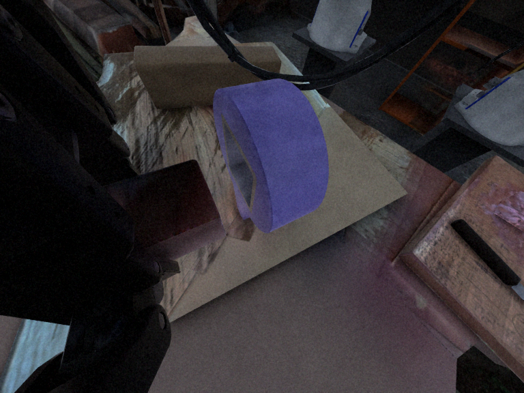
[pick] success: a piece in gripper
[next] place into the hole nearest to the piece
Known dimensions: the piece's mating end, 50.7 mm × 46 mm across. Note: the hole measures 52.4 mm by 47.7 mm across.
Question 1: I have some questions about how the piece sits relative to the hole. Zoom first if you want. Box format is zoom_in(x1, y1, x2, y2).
zoom_in(100, 70, 290, 260)
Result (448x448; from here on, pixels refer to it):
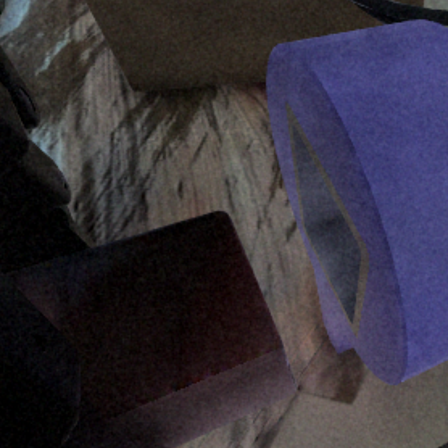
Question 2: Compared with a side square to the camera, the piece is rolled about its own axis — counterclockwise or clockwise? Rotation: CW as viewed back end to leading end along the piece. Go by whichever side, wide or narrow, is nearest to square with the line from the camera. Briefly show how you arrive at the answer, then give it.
Across its leading end, its midline runs from x=245, y=253 to x=294, y=373
Square to the camera, that would run from x=241, y=242 to x=294, y=374
So it's rolled about 25° counterclockwise
Answer: counterclockwise
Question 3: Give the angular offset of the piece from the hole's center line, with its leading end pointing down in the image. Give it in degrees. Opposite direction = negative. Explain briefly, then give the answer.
Leading end at x=268, y=309
50 mm back along its center line: x=92, y=376
If it were straight, that would be at x=93, y=376
The difference has a component of 0.7 px up in the image
At about 3.62 px/mm, that's 0.7 / 3.62 = 0.2 mm
Its back end leans asin(0.2 / 50) = 0° that way
Answer: 0
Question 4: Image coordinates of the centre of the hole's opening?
x=325, y=236
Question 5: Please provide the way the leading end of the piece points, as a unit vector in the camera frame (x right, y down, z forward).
[0.89, -0.36, 0.29]
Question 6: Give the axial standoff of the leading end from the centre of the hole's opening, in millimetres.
25.6 mm
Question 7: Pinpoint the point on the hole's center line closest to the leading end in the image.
x=248, y=262
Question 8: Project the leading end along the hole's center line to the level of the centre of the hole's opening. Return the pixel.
x=342, y=281
